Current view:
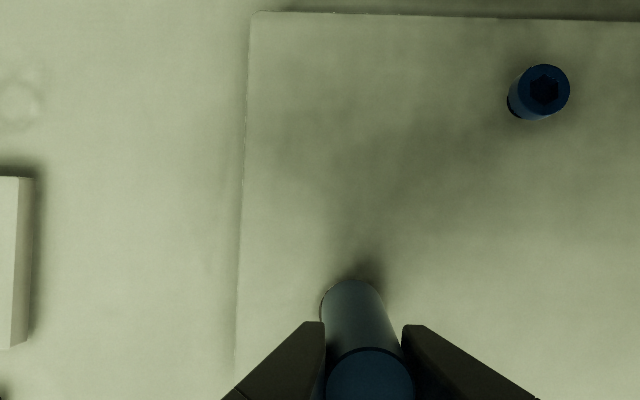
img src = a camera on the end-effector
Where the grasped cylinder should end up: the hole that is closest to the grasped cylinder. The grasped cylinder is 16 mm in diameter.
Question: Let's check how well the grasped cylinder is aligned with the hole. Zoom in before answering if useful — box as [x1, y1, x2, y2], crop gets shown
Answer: [210, 160, 430, 380]
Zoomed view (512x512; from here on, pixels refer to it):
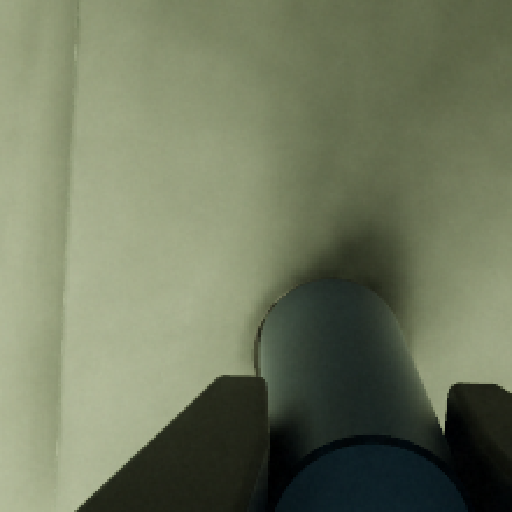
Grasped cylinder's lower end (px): [330, 346]
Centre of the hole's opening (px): [327, 355]
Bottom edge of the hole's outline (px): [328, 430]
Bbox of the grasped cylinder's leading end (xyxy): [259, 276, 401, 415]
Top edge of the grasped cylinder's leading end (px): [331, 276]
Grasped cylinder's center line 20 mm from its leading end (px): [343, 406]
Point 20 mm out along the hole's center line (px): [331, 393]
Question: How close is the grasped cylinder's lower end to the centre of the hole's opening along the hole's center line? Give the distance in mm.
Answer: Hard to tell when looking along the axis: about 0 to 13 mm. A side view would settle it.
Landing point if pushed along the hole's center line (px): [329, 338]
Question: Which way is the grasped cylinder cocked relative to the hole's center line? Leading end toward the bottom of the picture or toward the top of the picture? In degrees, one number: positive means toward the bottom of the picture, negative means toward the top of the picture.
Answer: -6.3
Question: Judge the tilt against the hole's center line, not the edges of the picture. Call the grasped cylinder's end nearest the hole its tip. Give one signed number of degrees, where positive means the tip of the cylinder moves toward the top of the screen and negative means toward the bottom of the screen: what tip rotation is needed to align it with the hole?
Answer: -6.3
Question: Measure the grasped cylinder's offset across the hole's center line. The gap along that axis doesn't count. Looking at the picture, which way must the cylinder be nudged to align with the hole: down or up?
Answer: Down
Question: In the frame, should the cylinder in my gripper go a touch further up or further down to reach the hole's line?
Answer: down
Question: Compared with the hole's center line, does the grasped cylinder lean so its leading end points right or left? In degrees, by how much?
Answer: 2.2 degrees left
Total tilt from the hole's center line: 6.7 degrees
